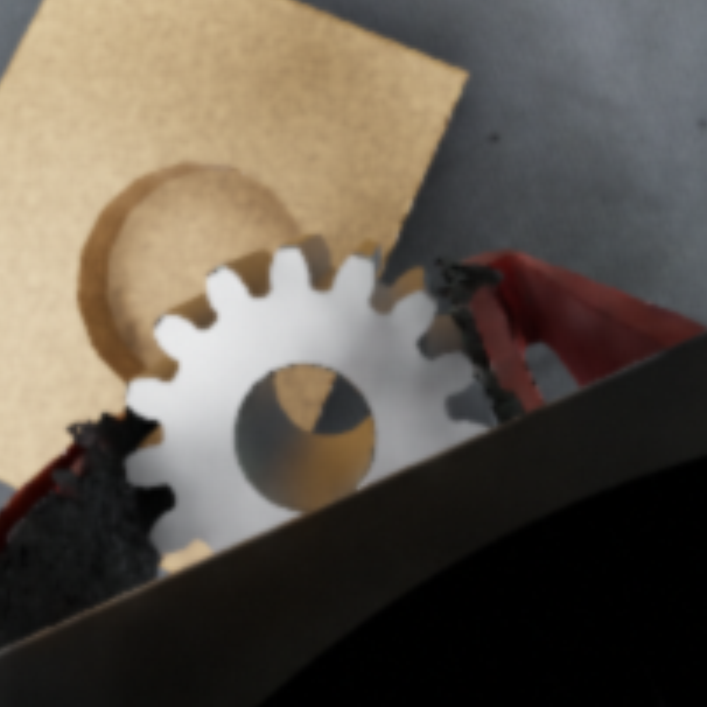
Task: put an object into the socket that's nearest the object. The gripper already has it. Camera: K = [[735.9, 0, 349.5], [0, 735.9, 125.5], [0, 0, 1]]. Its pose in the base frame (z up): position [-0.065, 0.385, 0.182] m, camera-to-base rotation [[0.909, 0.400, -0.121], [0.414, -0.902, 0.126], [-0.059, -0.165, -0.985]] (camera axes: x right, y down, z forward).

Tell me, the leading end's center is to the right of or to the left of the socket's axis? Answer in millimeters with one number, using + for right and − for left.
29
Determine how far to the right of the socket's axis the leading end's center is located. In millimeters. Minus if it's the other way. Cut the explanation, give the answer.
29
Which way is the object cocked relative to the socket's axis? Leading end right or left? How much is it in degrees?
right, 1°
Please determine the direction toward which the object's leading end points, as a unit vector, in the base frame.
[-0.02, 0.07, -1.00]
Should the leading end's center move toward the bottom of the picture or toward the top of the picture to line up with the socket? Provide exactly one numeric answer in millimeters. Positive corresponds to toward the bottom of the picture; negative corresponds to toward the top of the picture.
-13
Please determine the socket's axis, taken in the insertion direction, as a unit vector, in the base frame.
[0.00, 0.00, -1.00]
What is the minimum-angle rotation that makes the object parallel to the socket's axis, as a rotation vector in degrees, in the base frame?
[-4, -1, 0]
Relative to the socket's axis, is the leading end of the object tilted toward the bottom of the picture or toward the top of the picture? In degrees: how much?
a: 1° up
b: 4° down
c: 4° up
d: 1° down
c
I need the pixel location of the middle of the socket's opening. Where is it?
(192, 279)
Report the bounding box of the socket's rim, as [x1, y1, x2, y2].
[77, 161, 310, 402]
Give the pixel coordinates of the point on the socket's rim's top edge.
(196, 161)
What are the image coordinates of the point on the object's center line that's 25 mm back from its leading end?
(304, 436)
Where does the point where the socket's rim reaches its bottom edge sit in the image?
(188, 404)
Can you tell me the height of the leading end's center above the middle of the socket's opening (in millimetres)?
32 mm
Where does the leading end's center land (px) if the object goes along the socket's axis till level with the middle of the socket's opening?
(343, 350)
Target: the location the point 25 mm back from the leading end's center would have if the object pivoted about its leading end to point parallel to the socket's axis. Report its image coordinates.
(308, 419)
